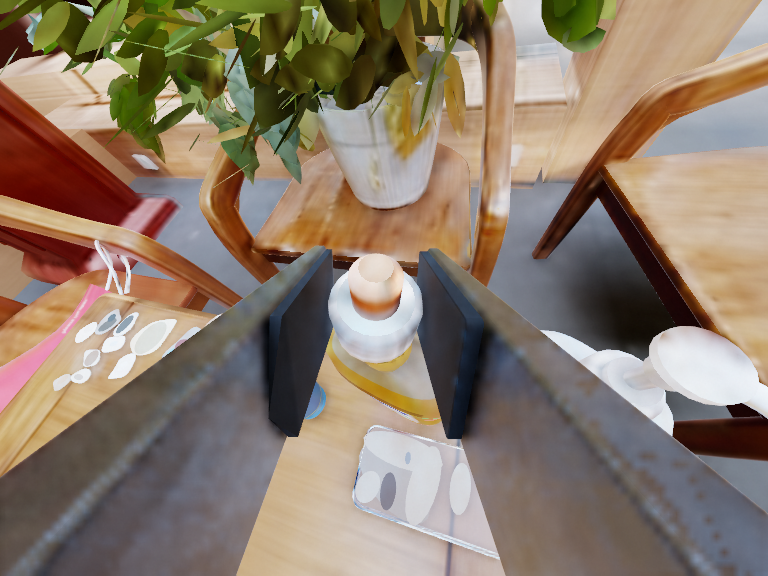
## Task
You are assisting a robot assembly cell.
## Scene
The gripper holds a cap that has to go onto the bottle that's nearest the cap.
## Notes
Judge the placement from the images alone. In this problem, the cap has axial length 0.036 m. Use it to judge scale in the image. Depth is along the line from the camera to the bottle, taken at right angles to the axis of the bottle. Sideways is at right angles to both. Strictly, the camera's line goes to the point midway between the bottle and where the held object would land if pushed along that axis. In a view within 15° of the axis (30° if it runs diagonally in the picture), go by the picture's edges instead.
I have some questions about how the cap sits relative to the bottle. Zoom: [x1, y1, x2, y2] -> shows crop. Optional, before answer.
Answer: [280, 220, 460, 400]
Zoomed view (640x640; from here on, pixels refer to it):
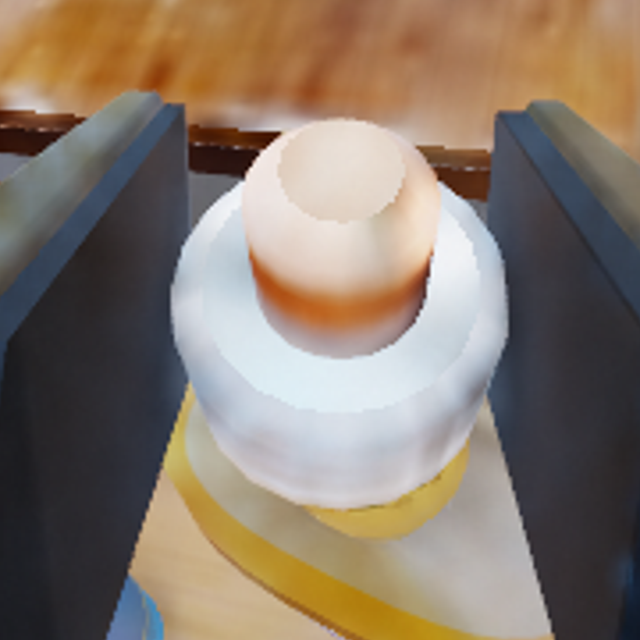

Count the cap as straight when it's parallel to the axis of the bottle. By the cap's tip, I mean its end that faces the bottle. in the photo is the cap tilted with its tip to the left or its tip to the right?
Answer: left

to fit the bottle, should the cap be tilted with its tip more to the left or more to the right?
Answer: right
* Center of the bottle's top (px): (359,406)
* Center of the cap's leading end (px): (341,364)
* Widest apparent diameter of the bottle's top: 204 px
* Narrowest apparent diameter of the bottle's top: 190 px
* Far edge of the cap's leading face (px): (287,250)
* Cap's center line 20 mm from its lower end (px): (341,274)
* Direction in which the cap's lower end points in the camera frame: [-0.03, 0.51, 0.86]
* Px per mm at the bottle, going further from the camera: 7.7
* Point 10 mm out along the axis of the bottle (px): (345,377)
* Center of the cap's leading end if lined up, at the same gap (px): (337,362)
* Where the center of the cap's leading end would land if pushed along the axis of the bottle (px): (363,408)
